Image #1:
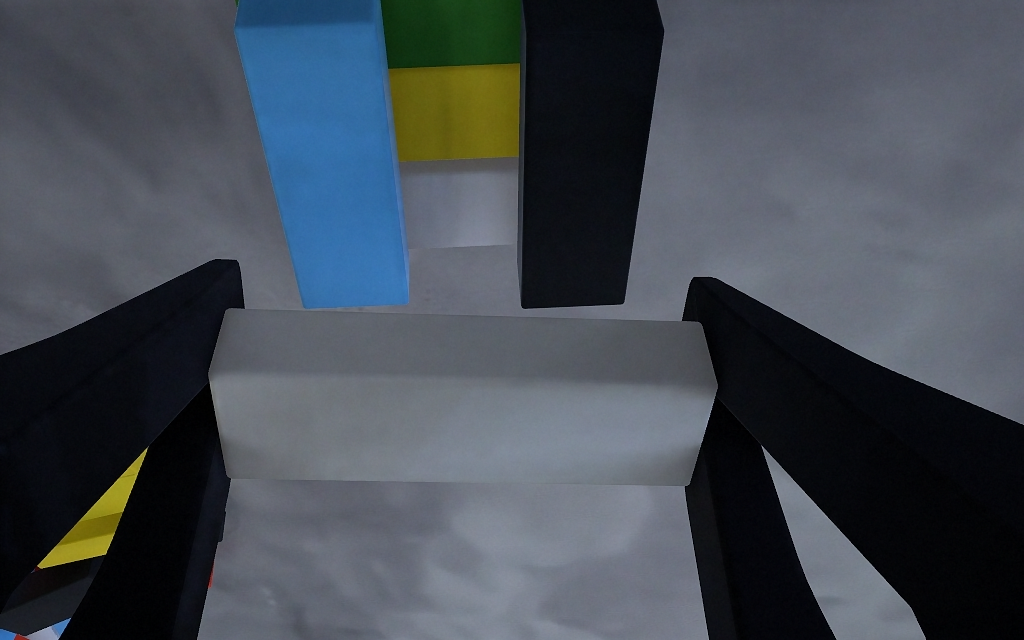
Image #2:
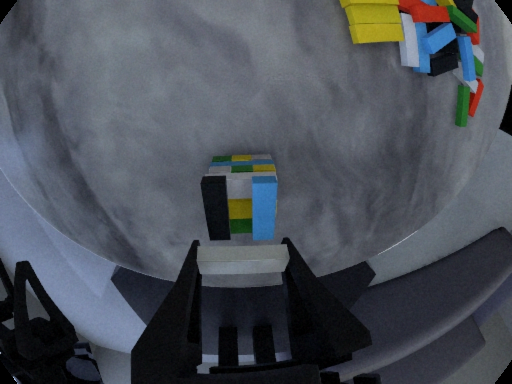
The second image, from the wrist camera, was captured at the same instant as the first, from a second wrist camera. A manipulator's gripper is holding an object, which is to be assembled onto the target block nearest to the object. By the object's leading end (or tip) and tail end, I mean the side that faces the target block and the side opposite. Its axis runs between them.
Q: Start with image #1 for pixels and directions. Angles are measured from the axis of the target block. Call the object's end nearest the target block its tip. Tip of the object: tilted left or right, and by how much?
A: Right by 2°
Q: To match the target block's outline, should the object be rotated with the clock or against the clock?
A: against
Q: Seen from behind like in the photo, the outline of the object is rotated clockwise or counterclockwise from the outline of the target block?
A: clockwise
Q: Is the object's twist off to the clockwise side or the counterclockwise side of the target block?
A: clockwise
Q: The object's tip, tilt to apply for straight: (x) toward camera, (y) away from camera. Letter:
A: x
